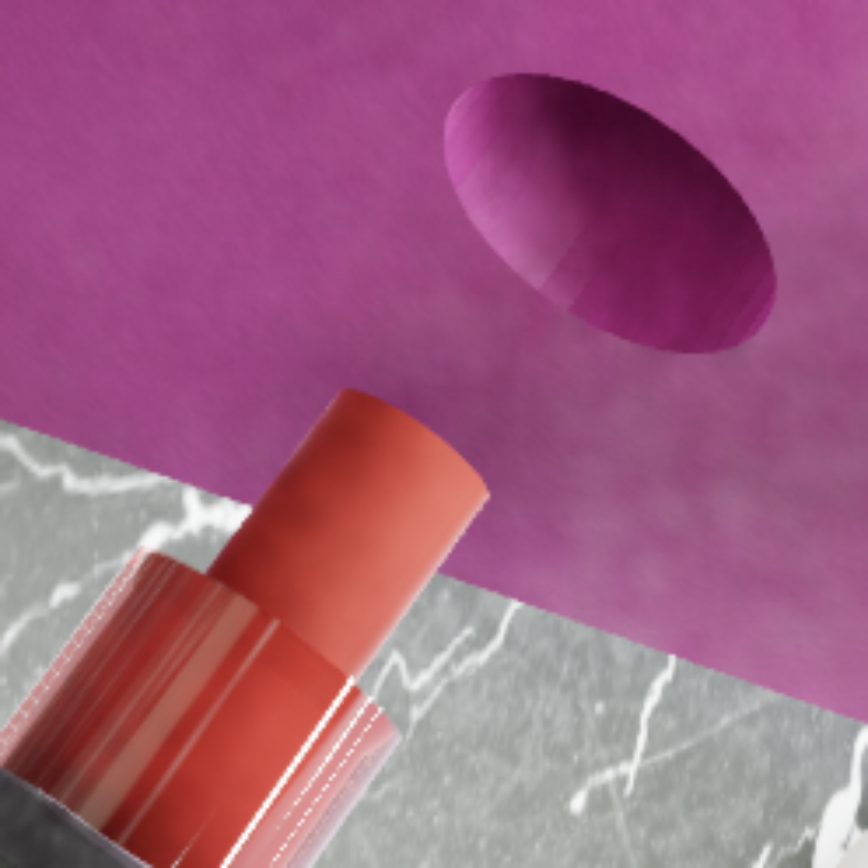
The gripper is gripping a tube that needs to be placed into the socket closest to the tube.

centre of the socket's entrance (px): (605, 218)
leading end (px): (412, 445)
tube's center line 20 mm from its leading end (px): (170, 779)
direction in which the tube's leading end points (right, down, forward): [0.57, -0.78, 0.26]
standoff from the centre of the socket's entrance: 15 mm
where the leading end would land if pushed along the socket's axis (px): (566, 234)

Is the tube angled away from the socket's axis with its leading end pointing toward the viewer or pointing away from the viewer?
toward

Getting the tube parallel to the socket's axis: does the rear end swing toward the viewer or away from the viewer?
toward

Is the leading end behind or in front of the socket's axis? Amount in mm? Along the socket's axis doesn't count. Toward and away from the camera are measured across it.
behind, 3 mm

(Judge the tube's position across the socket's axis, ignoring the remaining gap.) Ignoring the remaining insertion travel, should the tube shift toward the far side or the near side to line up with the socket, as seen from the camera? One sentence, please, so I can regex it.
It should shift toward the near side.
